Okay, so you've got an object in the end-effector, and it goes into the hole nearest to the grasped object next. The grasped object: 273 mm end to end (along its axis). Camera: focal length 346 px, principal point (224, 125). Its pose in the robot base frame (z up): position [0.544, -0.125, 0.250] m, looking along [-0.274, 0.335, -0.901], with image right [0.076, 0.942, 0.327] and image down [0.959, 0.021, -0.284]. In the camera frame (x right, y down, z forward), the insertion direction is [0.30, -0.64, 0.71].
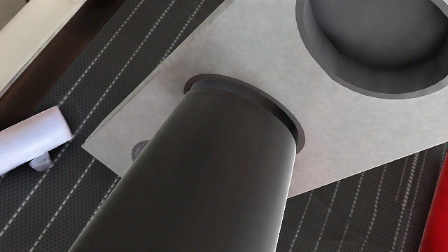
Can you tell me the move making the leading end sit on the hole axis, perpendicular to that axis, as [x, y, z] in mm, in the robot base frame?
[1.7, 0.1, -3.7]
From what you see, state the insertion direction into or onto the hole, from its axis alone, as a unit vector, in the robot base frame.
[-0.79, 0.50, -0.36]
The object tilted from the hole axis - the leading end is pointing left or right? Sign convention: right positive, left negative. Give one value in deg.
+1
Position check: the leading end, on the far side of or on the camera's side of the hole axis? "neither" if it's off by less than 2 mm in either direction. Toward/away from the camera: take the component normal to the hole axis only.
Camera's side
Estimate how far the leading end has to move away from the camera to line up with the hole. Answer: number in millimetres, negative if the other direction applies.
+4
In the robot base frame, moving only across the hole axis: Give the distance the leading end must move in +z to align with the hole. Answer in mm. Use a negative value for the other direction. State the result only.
-4
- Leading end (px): (238, 128)
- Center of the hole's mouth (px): (242, 119)
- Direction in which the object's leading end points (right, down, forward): [0.32, -0.63, 0.71]
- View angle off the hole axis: 43°
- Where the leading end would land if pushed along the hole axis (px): (245, 112)
